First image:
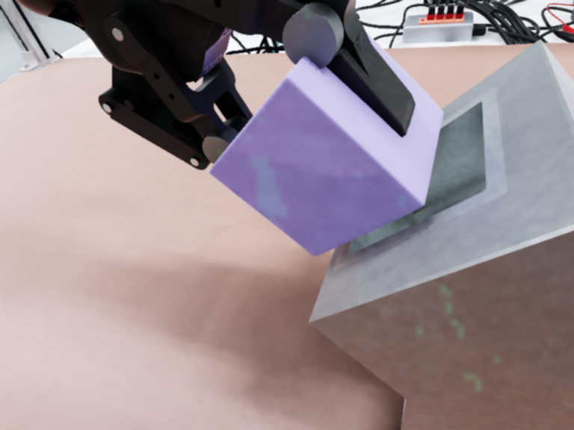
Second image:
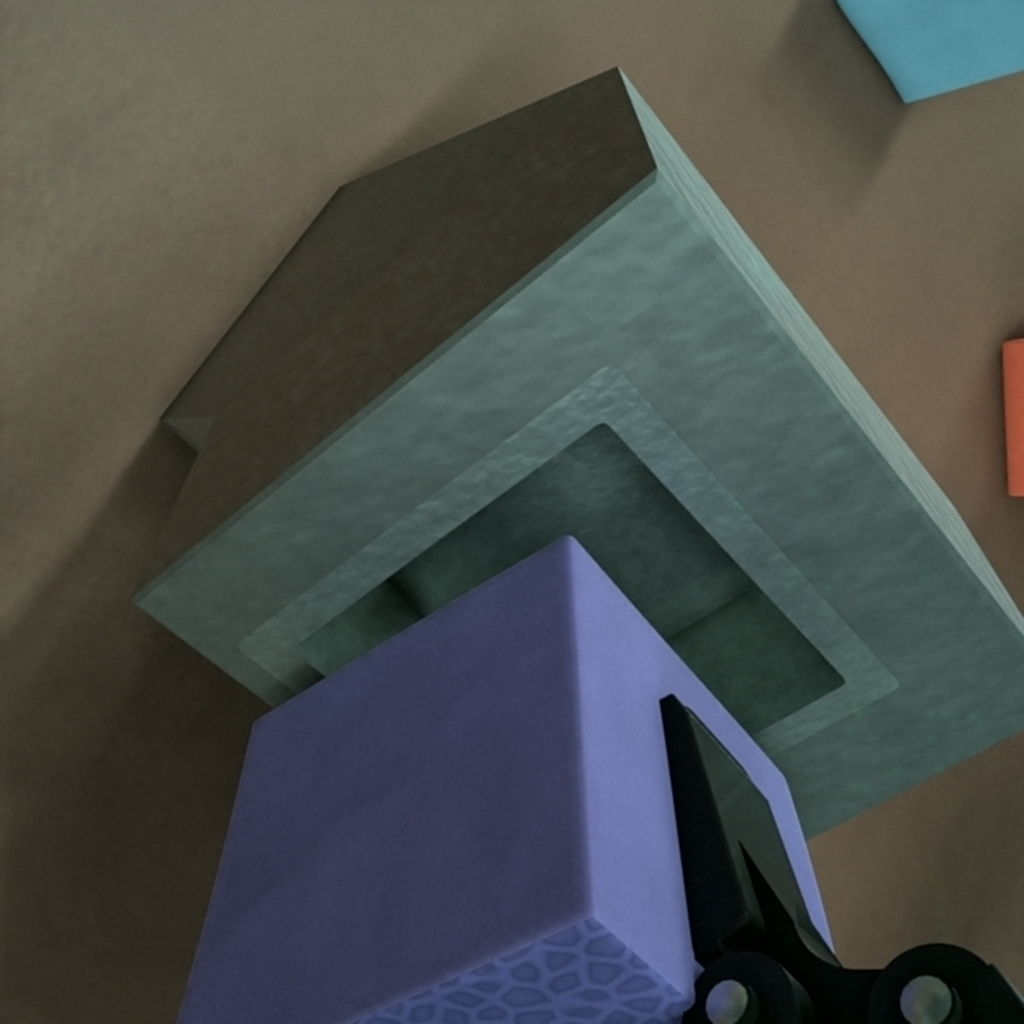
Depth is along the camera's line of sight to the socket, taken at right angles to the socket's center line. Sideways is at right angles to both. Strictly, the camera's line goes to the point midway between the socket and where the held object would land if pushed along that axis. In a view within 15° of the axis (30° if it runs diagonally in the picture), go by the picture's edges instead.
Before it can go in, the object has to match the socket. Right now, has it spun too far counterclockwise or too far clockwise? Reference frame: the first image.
clockwise
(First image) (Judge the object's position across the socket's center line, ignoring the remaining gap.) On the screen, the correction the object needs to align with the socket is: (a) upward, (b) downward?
(a) upward
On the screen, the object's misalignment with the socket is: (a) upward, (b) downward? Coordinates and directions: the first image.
(b) downward
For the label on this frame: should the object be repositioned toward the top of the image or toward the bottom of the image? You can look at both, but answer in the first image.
Top
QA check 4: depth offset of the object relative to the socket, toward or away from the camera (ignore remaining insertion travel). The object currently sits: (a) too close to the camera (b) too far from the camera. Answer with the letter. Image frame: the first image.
b
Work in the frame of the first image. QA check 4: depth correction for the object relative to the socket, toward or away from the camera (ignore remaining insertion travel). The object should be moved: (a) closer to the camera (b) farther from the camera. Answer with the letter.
a
